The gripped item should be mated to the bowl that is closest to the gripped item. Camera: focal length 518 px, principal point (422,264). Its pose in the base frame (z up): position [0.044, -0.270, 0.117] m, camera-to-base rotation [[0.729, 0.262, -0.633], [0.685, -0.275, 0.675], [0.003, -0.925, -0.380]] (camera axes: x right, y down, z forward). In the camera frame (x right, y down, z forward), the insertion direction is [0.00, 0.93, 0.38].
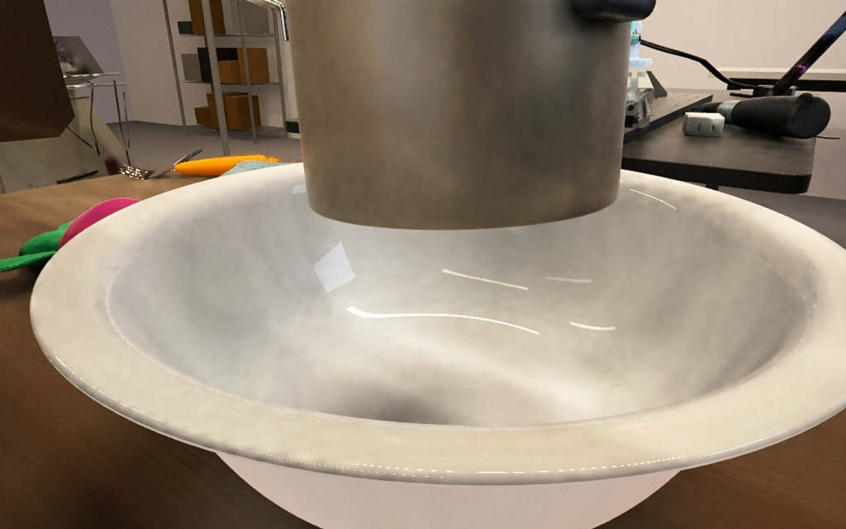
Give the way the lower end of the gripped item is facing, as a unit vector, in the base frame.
[0.09, -0.04, -1.00]
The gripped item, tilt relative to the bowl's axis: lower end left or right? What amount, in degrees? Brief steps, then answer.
Lower end at (459,196)
50 mm back along its center line: (456,15)
If it were straight, that would be at (465,13)
The difference has a component of 8.7 px left
At about 3.72 px/mm, that's 8.7 / 3.72 = 2.3 mm
Its upper end leans asin(2.3 / 50) = 3° that way, so its lower end points right
Answer: 3 deg right
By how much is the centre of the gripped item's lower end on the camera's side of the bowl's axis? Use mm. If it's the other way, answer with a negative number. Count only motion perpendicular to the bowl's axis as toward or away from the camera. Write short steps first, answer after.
Lower end at (459,196), bowl at (446,217)
Gap along the axis ≈ 6.4 mm
Pushed straight in, it lands at (459,216)
Its miss has a component of 0.7 px away from the camera
Scale that way ≈ 0.96 px/mm
Offset = 0.7 / 0.96 = 0.7 mm
Answer: -0.7
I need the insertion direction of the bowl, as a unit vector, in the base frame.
[0.00, 0.00, -1.00]
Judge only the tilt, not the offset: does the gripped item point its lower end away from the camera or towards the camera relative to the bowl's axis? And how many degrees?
5 deg towards
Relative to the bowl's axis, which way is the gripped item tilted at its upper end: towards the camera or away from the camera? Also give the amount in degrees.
5 deg away
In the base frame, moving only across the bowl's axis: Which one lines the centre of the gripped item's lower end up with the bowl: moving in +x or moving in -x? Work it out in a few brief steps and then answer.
Move right ≈ -3.8 mm, along [0.77, 0.64, 0.00]
Move away from the camera ≈ -0.7 mm, along [-0.64, 0.77, 0.00]
x: -3.8 × 0.77 + -0.7 × -0.64 = -2.5 mm
Answer: -x
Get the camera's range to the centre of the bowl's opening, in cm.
15.9 cm
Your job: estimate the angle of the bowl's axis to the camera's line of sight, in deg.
73
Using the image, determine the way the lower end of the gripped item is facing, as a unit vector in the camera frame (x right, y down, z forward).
[0.04, 0.95, 0.30]
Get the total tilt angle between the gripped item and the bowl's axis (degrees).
6
